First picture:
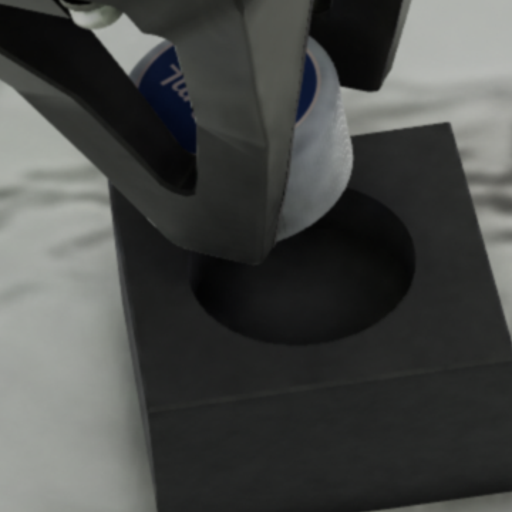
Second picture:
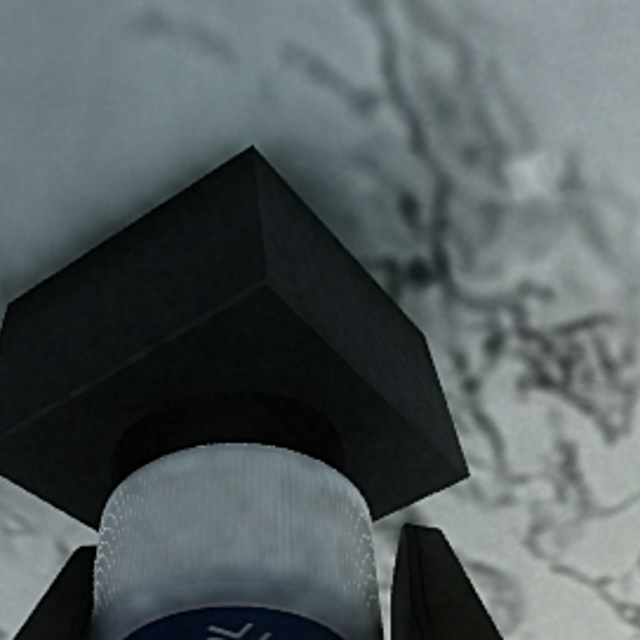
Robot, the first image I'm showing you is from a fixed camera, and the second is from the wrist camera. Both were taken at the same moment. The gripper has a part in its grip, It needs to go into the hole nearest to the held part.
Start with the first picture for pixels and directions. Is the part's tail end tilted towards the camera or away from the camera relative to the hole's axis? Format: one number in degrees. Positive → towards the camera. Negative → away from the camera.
1
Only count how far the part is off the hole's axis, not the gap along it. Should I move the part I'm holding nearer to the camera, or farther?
I should move it nearer.
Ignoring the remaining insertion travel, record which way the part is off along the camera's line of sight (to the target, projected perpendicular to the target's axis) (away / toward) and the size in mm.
Away, 4.8 mm
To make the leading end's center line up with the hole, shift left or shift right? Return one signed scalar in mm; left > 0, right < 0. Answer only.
-7.2
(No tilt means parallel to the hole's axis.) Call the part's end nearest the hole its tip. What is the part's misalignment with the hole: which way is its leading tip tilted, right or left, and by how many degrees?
Right, 5 degrees
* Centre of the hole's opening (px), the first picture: (301, 261)
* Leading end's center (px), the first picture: (242, 168)
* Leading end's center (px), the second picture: (236, 532)
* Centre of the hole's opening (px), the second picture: (229, 468)
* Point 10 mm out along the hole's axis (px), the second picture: (232, 539)
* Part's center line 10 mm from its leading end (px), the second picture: (234, 620)
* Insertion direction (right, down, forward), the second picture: [-0.09, -0.57, 0.82]
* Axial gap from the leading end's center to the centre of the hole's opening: 14.1 mm
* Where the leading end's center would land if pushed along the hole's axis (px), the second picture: (232, 428)
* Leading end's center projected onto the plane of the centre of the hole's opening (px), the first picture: (248, 240)
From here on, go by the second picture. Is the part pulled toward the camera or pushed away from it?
pulled
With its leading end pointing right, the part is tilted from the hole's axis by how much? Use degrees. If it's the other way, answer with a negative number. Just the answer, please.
4
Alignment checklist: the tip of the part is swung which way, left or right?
right
